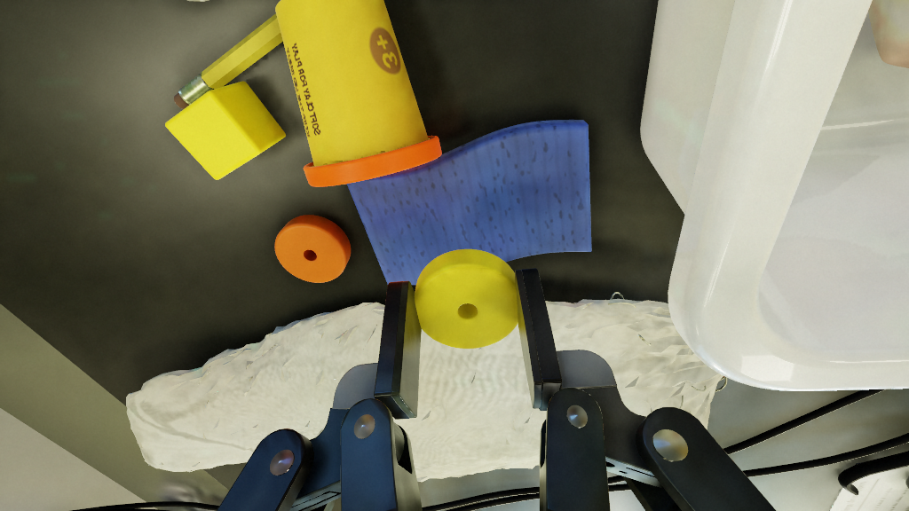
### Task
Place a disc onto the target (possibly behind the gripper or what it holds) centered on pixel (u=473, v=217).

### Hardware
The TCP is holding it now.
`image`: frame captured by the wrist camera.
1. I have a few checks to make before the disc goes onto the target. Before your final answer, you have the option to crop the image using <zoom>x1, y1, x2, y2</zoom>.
<zoom>220, 1, 730, 511</zoom>
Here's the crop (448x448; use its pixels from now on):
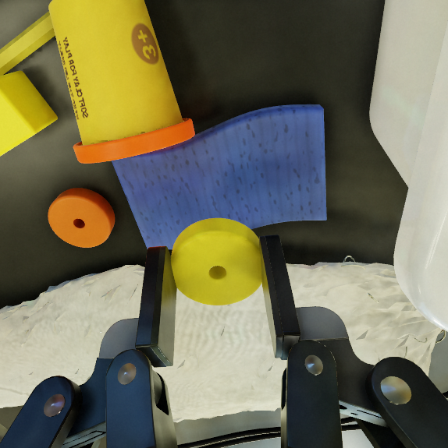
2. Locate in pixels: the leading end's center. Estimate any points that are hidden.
(217, 254)
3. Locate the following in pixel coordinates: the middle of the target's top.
(222, 190)
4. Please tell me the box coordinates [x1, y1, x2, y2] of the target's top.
[103, 99, 332, 256]
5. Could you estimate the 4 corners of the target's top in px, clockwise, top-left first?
(103, 157), (322, 99), (332, 220), (150, 256)
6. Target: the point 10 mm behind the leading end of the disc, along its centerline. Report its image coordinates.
(217, 271)
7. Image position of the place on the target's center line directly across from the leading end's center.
(224, 249)
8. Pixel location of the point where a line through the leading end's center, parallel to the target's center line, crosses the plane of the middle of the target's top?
(217, 194)
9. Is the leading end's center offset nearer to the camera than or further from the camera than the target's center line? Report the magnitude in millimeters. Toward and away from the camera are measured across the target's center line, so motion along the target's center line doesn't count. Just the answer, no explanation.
further, 2.6 mm
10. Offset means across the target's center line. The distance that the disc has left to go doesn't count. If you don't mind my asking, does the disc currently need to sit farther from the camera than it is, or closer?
closer
